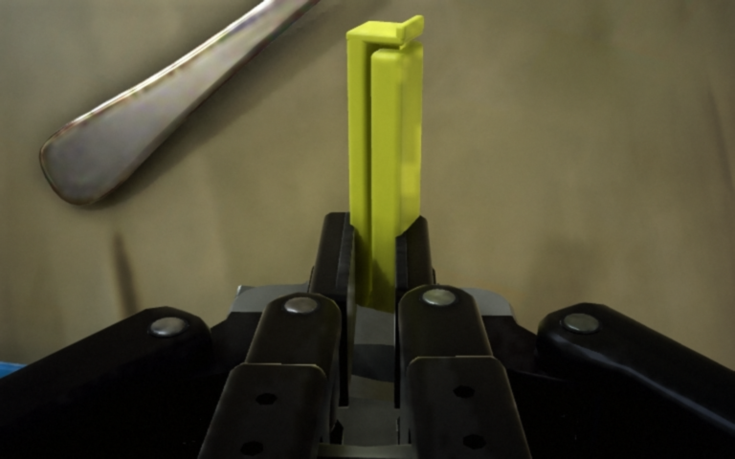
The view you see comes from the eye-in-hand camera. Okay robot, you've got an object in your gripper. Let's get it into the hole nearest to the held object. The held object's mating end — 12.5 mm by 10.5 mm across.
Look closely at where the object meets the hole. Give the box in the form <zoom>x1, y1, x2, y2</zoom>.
<zoom>210, 40, 570, 400</zoom>
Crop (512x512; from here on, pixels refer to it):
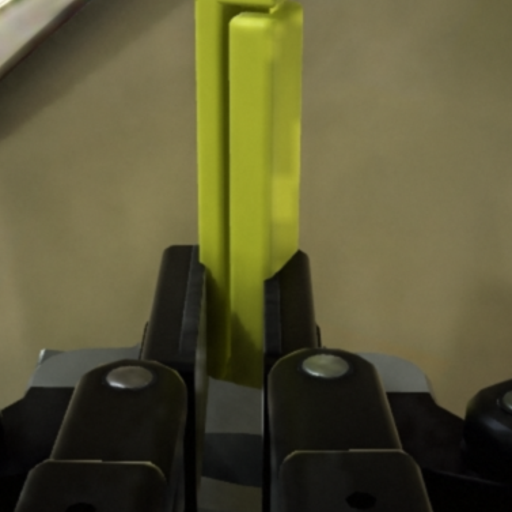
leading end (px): [247, 372]
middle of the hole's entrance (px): [237, 457]
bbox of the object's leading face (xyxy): [202, 350, 293, 397]
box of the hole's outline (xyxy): [196, 432, 277, 488]
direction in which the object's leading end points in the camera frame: [0.01, 0.91, 0.42]
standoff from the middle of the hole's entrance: 14 mm
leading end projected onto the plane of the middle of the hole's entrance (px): [235, 454]
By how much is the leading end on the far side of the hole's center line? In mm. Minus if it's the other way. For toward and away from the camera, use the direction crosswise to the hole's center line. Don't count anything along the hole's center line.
1
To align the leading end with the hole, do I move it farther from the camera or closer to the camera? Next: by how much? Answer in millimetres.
1 mm closer
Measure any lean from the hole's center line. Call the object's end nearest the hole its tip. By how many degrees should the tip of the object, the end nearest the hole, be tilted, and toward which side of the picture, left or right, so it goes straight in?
7.3° to the left
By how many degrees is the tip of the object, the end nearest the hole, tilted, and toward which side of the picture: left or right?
7.3° to the right
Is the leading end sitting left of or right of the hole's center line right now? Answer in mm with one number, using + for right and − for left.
0
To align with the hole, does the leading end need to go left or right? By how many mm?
0 mm
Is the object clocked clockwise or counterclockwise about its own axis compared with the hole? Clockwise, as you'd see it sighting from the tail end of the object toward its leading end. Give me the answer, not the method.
clockwise
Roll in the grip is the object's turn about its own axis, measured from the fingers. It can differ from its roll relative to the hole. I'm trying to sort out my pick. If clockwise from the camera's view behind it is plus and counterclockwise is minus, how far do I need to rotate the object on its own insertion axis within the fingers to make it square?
-20.5°
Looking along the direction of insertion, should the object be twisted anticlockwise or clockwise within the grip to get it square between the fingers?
anticlockwise
